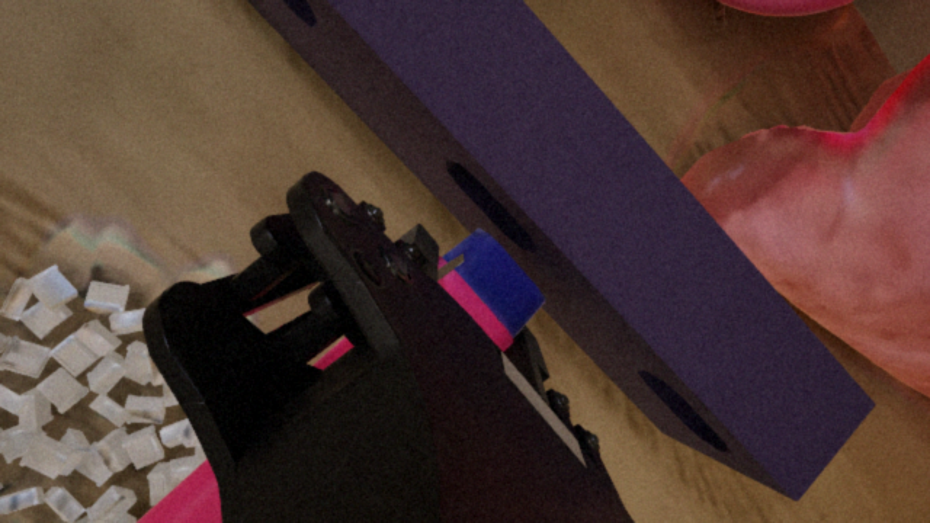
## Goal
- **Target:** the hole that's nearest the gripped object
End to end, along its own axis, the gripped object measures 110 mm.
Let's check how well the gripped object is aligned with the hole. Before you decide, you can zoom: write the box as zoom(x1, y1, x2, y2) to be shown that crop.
zoom(370, 80, 670, 380)
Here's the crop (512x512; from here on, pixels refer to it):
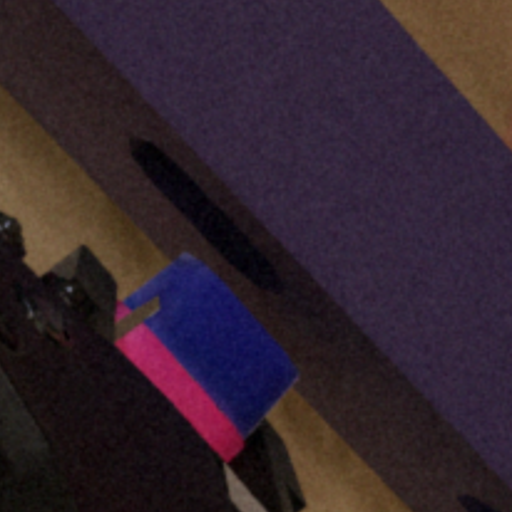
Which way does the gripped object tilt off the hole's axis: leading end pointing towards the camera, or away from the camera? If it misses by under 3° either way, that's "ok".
ok
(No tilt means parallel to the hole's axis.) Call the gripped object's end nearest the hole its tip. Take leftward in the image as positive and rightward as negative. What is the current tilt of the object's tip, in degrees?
-2.4°
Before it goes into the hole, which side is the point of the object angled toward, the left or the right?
It's angled toward the right.
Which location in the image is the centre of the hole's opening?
[205, 217]
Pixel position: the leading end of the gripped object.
[241, 316]
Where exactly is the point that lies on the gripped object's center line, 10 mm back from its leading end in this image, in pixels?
[187, 367]
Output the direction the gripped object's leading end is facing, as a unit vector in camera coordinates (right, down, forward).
[0.72, -0.68, 0.15]
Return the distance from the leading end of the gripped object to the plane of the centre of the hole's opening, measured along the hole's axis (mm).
6.3
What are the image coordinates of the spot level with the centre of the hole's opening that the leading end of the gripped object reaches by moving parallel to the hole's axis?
[273, 283]
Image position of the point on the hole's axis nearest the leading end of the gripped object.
[172, 249]
